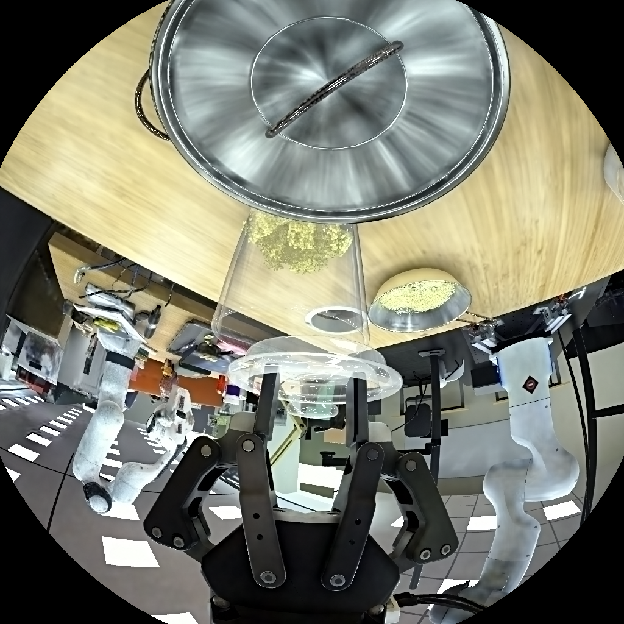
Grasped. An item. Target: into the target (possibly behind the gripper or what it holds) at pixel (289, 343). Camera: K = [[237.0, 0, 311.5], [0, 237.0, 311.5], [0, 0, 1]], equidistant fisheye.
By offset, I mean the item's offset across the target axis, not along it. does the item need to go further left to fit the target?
yes

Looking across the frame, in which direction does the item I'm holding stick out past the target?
To the right.

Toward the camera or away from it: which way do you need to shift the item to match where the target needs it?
Toward

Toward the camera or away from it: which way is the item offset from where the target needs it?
Away

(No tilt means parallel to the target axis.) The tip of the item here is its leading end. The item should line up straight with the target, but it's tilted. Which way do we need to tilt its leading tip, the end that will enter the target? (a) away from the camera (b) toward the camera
b

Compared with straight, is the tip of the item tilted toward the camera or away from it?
The tip is tilted 3° away from the camera.

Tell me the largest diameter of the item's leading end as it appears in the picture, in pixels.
138 px

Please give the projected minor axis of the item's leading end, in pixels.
46 px

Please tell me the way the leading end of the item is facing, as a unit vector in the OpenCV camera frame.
[0.07, -0.86, 0.51]

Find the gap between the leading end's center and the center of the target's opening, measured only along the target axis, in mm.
9.0 mm
